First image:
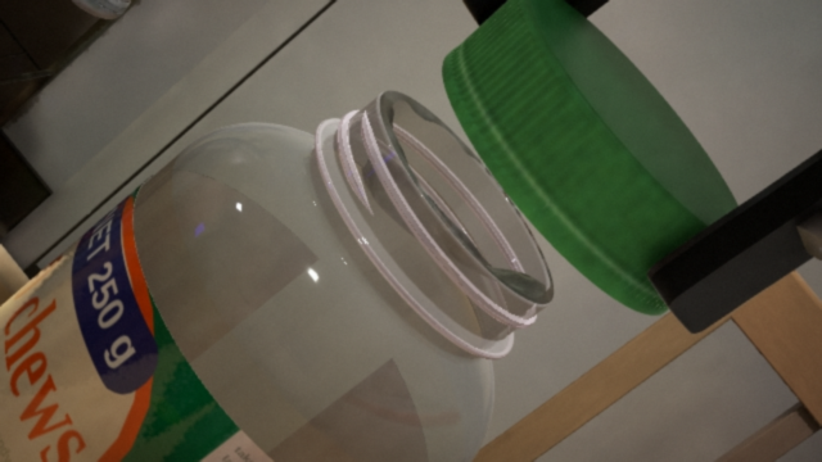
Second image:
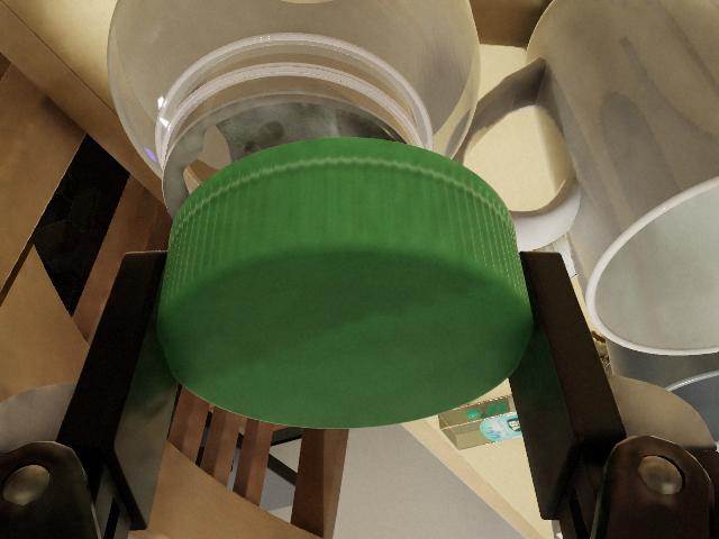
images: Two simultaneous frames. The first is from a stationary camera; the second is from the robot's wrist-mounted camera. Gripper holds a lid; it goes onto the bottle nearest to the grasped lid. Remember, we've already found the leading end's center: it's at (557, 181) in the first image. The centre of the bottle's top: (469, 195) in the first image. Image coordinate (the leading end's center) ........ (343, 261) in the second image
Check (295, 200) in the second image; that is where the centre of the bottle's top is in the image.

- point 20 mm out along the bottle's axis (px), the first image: (555, 127)
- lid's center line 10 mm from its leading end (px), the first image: (600, 145)
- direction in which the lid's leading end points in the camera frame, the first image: [-0.71, 0.61, 0.34]
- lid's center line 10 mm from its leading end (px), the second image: (345, 309)
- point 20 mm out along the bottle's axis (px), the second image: (293, 285)
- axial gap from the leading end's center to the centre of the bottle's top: 15 mm
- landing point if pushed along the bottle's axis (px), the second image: (341, 199)
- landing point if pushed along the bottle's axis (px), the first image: (491, 232)

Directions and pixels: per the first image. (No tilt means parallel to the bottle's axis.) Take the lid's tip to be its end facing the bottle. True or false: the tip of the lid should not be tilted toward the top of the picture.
False

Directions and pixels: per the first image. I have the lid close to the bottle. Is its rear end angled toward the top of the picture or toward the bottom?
Top

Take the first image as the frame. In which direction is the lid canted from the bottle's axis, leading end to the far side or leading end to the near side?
far side

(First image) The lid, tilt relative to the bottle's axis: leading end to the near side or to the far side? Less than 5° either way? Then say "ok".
ok

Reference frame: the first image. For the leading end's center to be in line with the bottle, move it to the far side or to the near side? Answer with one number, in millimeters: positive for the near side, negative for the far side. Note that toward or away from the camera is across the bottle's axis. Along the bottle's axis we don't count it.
-4

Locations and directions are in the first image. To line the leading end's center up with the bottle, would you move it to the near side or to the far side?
far side

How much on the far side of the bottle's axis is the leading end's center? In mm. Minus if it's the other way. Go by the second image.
0

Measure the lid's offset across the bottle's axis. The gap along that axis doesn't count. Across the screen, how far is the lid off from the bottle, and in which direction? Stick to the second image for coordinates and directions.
9 mm to the right
